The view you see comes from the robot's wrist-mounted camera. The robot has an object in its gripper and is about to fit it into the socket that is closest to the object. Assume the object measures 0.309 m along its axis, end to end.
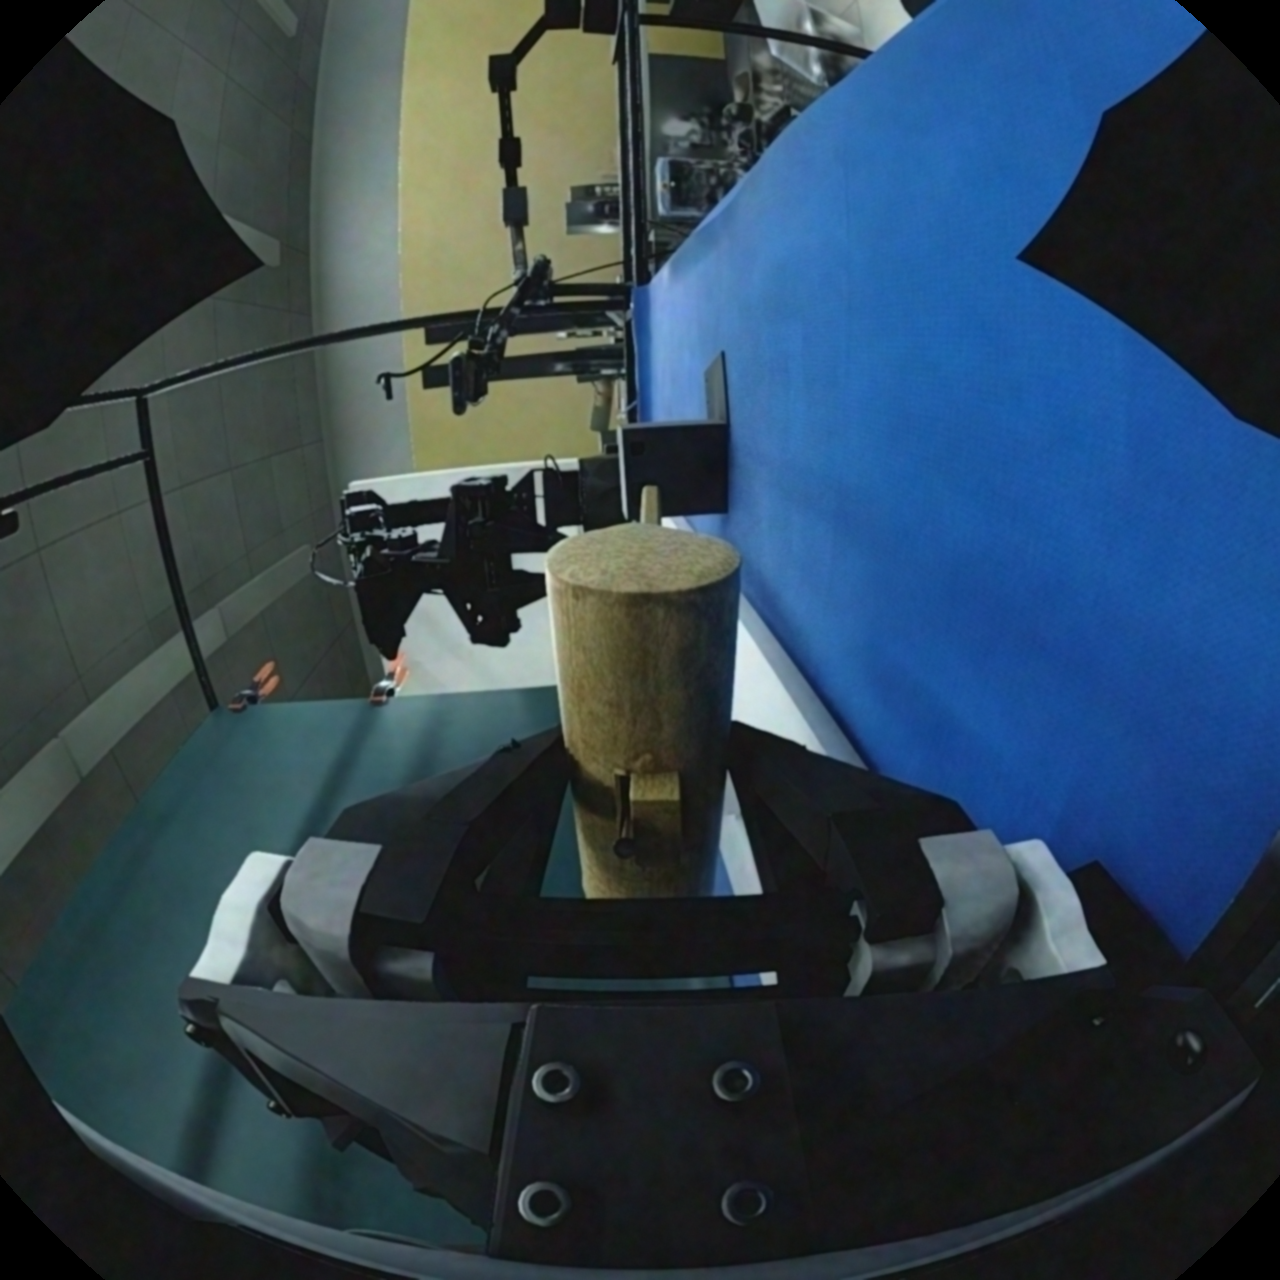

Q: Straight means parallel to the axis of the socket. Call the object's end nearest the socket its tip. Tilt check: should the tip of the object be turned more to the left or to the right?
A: left
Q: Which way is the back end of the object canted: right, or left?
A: It's canted left.
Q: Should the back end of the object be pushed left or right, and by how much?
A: Right, 8°
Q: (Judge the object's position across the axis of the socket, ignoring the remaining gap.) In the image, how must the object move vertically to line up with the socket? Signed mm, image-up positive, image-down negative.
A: -5.1 mm
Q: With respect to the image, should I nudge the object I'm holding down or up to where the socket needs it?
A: down
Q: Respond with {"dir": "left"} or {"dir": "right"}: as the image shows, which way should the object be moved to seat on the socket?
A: {"dir": "left"}
